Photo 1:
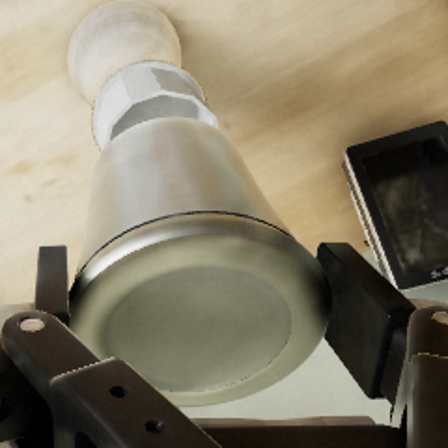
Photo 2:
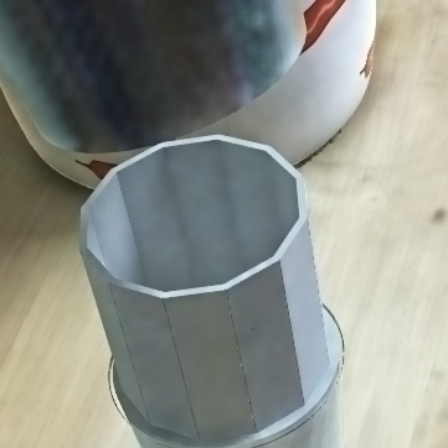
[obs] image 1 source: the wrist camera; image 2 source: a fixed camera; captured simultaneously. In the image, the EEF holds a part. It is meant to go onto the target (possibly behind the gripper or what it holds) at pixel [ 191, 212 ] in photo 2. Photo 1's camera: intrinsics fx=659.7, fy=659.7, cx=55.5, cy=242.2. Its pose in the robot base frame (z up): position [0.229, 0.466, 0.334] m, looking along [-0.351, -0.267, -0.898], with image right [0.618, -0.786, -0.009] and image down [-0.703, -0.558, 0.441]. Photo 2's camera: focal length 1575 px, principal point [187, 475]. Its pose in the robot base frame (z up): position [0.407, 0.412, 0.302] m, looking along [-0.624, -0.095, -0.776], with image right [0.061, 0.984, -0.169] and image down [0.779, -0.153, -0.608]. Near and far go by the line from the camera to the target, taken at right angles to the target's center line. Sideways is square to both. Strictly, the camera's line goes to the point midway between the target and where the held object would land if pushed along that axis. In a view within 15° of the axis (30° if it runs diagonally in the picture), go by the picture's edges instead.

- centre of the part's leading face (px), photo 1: [166, 183]
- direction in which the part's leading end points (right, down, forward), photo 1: [0.01, -0.65, 0.76]
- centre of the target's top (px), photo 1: [162, 150]
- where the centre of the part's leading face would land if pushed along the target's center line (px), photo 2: [197, 201]
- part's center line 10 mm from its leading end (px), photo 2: [148, 19]
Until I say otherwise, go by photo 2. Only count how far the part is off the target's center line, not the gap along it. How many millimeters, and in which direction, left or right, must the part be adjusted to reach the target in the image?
1.6 mm, left
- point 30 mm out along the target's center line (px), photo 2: [160, 79]
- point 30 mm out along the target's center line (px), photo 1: [175, 180]
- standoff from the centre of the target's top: 0.0289 m
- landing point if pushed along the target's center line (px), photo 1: [154, 153]
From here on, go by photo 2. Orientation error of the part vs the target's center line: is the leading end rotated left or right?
right
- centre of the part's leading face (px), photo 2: [169, 72]
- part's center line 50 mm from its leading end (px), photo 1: [188, 296]
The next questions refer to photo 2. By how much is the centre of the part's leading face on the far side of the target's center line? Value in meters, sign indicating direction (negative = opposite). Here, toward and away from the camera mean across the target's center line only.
0.0027
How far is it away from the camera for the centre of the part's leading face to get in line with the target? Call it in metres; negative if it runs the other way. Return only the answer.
-0.0027
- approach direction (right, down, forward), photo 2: [0.17, 0.61, 0.78]
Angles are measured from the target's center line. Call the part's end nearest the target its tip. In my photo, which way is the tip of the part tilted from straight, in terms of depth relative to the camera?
Toward the camera
